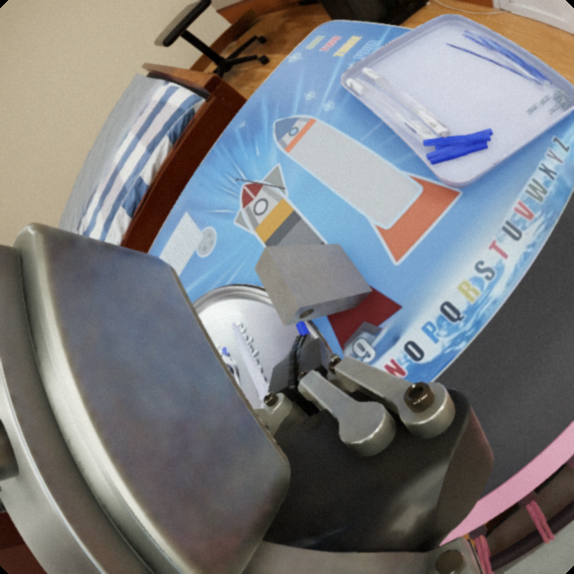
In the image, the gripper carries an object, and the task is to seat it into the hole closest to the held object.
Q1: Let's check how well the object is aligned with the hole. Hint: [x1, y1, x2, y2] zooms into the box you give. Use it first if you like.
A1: [250, 260, 350, 360]
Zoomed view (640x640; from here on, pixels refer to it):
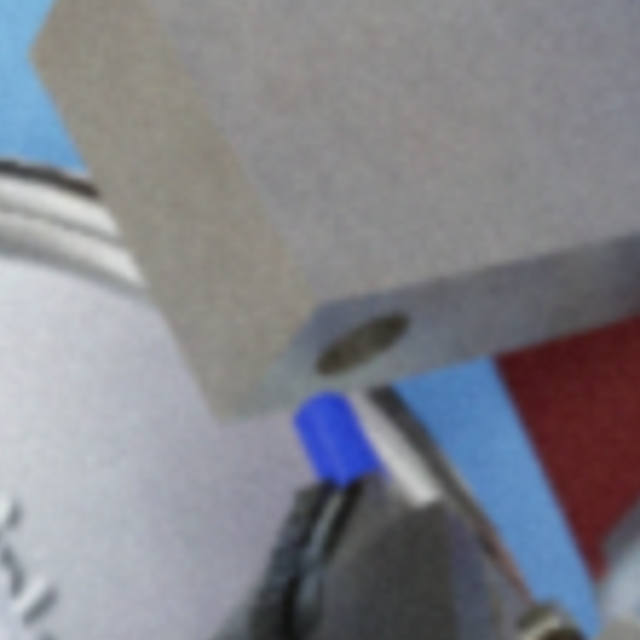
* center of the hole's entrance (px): [362, 344]
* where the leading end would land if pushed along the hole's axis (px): [298, 371]
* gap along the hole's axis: 4 mm
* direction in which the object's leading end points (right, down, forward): [-0.38, -0.75, 0.53]
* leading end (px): [316, 403]
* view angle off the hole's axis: 71°
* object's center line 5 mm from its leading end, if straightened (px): [340, 447]
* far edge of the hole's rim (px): [370, 360]
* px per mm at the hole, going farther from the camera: 3.3
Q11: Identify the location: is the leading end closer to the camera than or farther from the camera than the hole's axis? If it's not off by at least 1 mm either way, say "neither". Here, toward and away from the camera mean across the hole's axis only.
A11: closer
